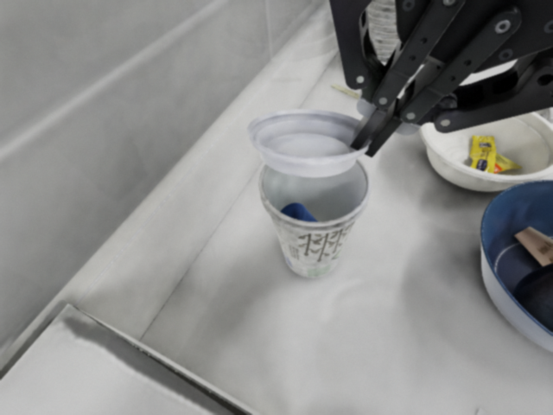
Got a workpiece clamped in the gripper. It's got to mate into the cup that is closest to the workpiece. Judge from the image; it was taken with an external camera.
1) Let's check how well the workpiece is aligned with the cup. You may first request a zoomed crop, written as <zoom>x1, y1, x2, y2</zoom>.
<zoom>180, 60, 420, 300</zoom>
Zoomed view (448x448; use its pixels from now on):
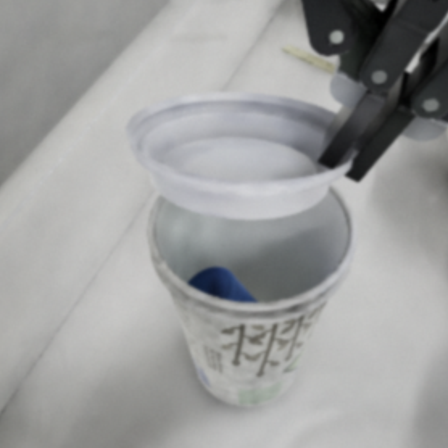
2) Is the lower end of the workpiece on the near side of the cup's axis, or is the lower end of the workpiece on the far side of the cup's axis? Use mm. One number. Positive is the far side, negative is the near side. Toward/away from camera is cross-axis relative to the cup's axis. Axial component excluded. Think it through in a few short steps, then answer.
Leading end at (238, 176), cup at (250, 221)
Gap along the axis ≈ 18.9 mm
Pushed straight in, it lands at (238, 208)
Its miss has a component of 13.7 px to the far side
Scale that way ≈ 1.67 px/mm
Offset = 13.7 / 1.67 = 8.2 mm
Answer: 8.2
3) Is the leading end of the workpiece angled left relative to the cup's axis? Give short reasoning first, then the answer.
Leading end at (238, 176)
20 mm back along its center line: (242, 129)
If it were straight, that would be at (238, 137)
The difference has a component of 3.1 px right
At about 2.57 px/mm, that's 3.1 / 2.57 = 1.2 mm
Its top leans asin(1.2 / 20) = 3° that way, so its leading end points left
Answer: Yes
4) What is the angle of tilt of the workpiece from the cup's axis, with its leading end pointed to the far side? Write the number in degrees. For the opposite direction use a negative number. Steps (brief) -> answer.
If it were straight, the workpiece would be seen about 47° from end-on
It's seen about 65° from end-on
Its top leans 65 - 47 = 18° to the far side, so its leading end points to the near side
Answer: -18
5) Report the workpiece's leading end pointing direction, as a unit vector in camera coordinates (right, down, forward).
[-0.02, 0.81, 0.58]
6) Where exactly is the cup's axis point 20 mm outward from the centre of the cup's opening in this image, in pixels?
(251, 188)
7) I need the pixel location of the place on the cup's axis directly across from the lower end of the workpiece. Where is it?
(251, 190)
